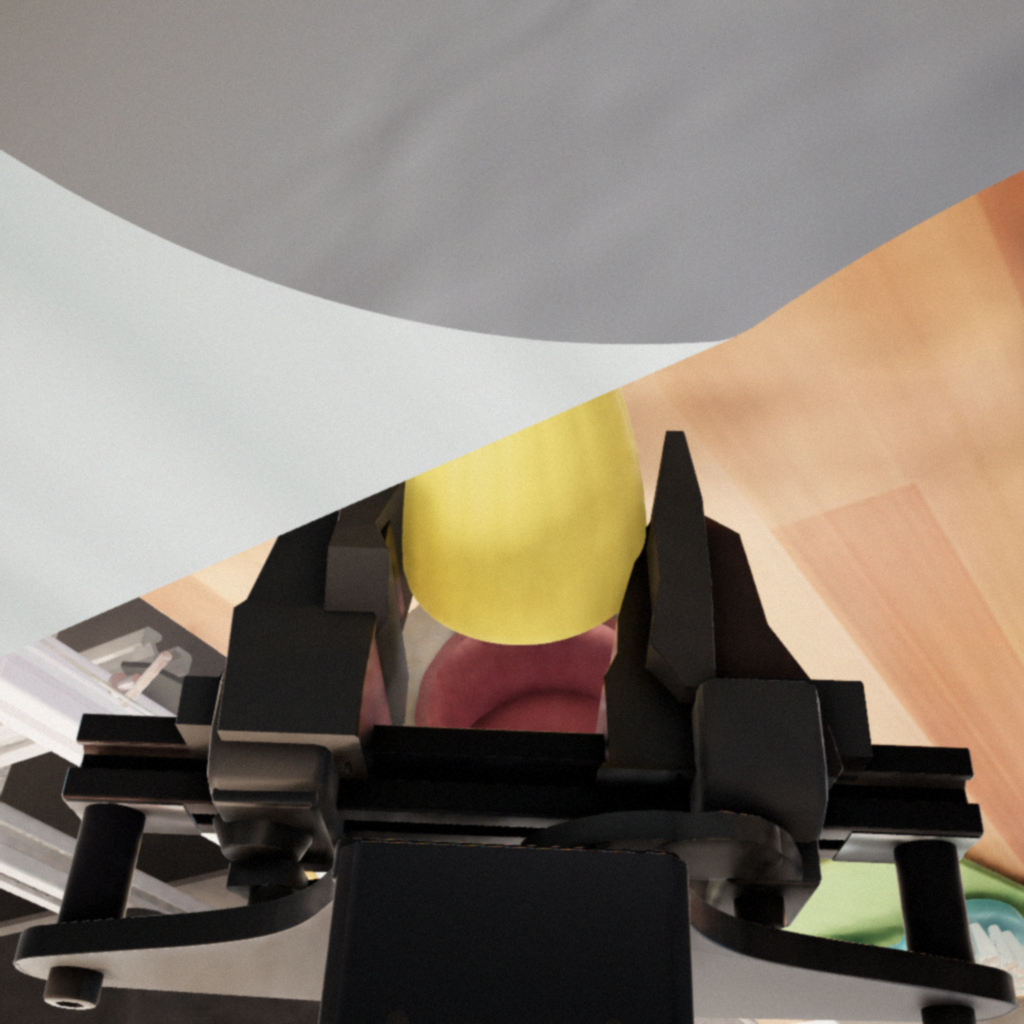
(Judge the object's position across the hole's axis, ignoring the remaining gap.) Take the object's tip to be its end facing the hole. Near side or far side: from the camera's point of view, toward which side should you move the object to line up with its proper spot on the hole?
Near side

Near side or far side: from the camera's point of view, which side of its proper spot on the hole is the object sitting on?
Far side

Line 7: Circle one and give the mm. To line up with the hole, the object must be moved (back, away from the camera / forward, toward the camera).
Forward, toward the camera, 3.8 mm

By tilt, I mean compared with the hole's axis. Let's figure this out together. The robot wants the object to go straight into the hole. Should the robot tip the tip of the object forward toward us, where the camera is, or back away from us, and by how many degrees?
Back away from us, 10 degrees.

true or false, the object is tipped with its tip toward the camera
true
